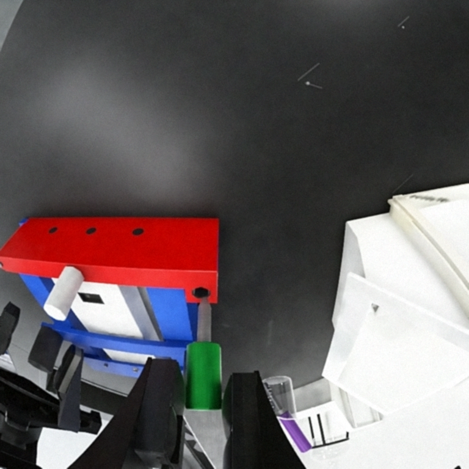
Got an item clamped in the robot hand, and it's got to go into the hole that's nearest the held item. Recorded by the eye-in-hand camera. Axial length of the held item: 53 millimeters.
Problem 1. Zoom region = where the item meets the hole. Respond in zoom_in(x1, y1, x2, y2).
zoom_in(140, 260, 240, 360)
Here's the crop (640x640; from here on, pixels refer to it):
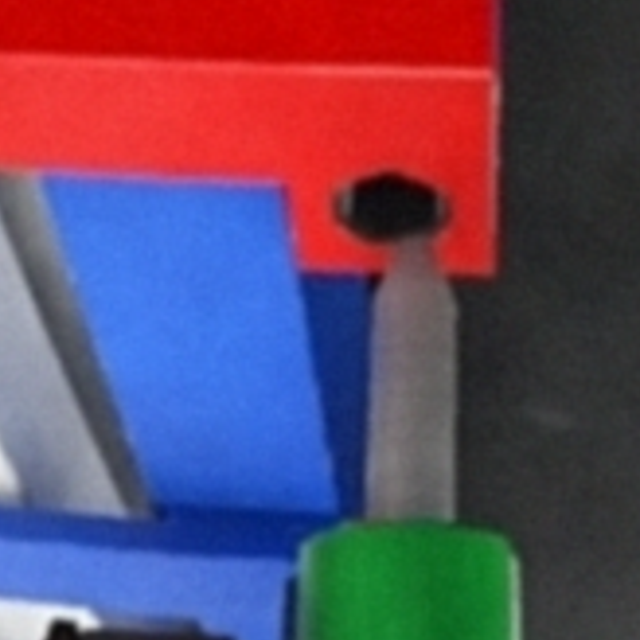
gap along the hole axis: 3.1 mm
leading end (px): (415, 245)
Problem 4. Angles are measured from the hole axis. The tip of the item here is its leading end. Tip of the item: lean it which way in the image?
Right
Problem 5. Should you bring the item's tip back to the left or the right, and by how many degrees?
The right, 1.6°
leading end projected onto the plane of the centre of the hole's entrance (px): (417, 213)
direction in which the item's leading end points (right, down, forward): [-0.04, -0.72, 0.69]
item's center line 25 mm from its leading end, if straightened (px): (401, 538)
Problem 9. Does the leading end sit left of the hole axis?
no
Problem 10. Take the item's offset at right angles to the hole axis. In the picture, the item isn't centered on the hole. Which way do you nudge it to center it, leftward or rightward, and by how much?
Leftward, 2.1 mm
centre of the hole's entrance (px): (391, 213)
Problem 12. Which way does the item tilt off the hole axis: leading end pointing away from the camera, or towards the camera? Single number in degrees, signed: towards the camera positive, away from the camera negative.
9.0
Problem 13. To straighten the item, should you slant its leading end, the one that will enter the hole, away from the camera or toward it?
away
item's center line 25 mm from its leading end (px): (410, 559)
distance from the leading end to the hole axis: 2.1 mm
